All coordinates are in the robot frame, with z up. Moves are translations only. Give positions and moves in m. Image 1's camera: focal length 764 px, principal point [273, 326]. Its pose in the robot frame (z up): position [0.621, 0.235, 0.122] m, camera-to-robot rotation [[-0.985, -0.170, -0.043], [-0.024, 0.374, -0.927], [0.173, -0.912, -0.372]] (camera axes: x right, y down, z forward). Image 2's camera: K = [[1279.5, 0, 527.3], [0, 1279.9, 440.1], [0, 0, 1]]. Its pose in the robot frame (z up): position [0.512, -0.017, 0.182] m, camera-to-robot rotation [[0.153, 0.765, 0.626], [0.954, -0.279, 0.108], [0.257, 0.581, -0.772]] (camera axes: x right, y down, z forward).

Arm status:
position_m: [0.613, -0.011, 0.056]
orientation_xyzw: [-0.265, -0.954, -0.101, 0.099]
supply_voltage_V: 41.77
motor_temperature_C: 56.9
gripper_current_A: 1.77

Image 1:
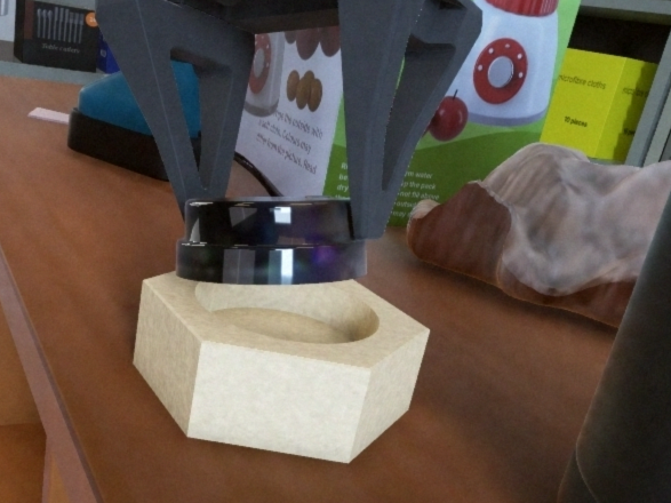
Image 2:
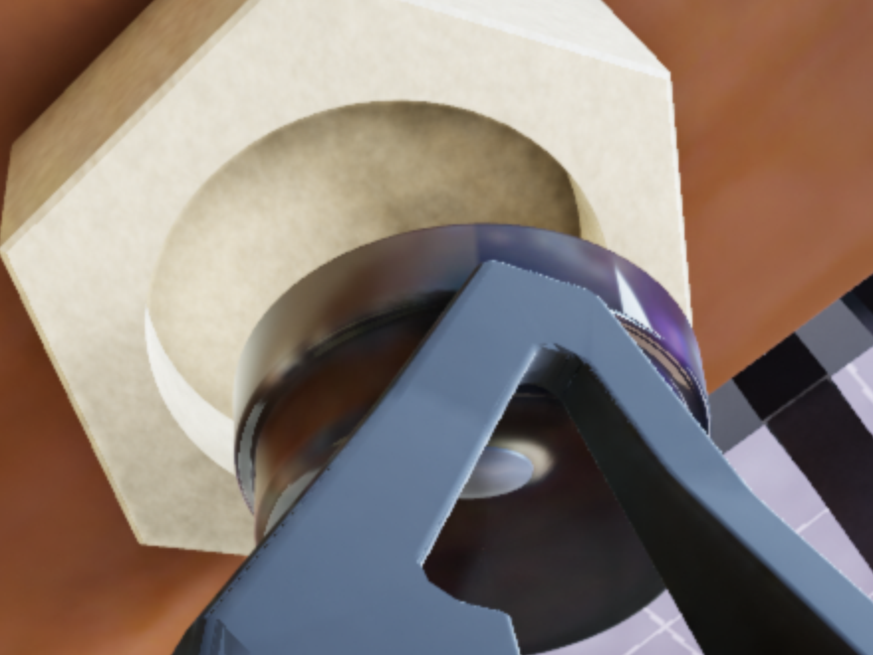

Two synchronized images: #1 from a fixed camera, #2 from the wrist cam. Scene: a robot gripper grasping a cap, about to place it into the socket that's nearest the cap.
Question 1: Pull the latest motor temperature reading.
56.9 C
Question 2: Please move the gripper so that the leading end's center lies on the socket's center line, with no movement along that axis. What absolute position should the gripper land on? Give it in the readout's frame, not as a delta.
[0.605, -0.018, 0.056]
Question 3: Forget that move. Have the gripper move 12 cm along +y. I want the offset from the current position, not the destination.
[0.000, 0.120, 0.000]
